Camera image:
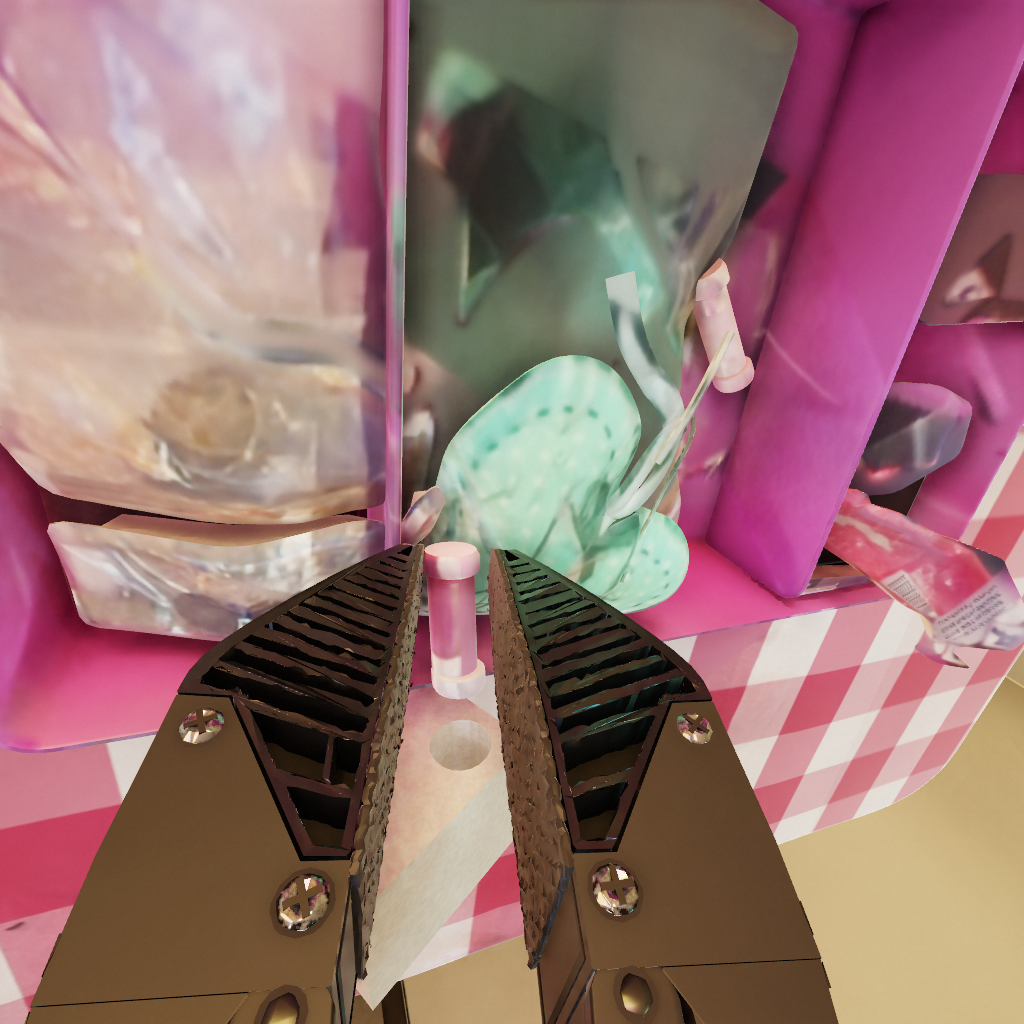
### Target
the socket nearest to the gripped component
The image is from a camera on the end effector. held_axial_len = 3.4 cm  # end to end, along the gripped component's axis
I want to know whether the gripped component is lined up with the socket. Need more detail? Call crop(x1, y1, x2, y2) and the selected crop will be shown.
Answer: crop(260, 560, 600, 900)
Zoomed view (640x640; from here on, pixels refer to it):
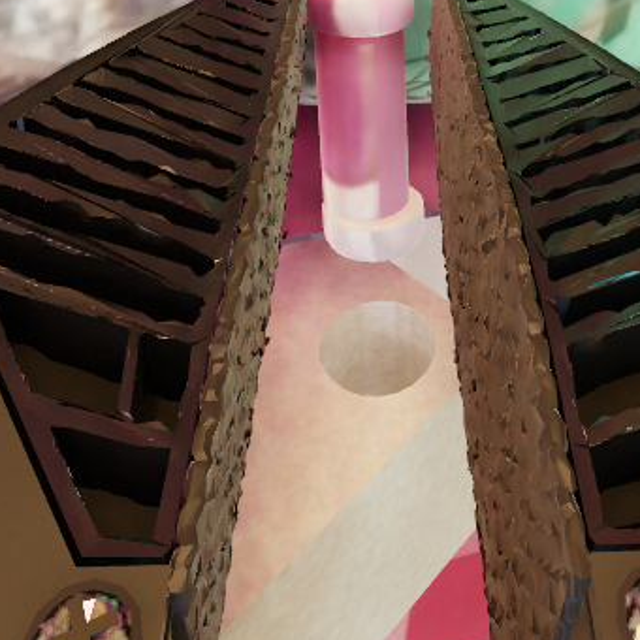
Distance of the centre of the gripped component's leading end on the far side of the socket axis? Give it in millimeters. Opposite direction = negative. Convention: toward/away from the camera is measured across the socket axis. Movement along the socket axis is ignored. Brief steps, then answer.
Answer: Leading end at (374, 236), socket at (377, 346)
Gap along the axis ≈ 19.5 mm
Pushed straight in, it lands at (377, 343)
Its miss has a component of 2.3 px to the far side
Scale that way ≈ 6.25 px/mm
Offset = 2.3 / 6.25 = 0.4 mm
=> 0.4
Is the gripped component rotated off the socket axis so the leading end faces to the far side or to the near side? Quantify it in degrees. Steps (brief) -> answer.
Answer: Leading end at (374, 236)
20 mm back along its center line: (373, 88)
If it were straight, that would be at (370, 109)
The difference has a component of 24.6 px to the far side
At about 5.24 px/mm, that's 24.6 / 5.24 = 4.7 mm
Its rear end leans asin(4.7 / 20) = 14° that way, so its leading end points to the near side
=> 14° to the near side
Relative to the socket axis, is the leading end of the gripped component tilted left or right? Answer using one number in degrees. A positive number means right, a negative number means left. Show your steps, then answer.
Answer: Leading end at (374, 236)
20 mm back along its center line: (373, 88)
If it were straight, that would be at (370, 109)
The difference has a component of 3.8 px right
At about 8.47 px/mm, that's 3.8 / 8.47 = 0.4 mm
Its rear end leans asin(0.4 / 20) = 1° that way, so its leading end points left
=> -1
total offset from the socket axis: 0.4 mm
